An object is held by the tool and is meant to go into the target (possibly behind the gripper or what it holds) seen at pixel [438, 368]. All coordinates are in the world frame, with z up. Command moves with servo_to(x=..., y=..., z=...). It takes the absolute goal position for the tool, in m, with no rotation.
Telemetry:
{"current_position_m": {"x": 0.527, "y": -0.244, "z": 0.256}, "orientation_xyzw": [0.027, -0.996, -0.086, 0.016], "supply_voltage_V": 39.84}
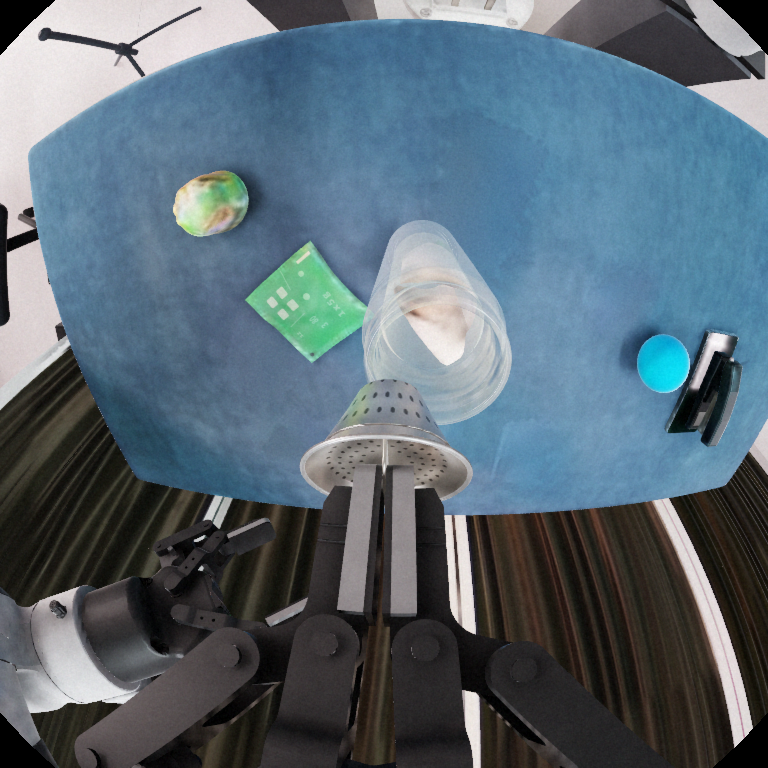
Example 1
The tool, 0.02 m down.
servo_to(x=0.527, y=-0.244, z=0.236)
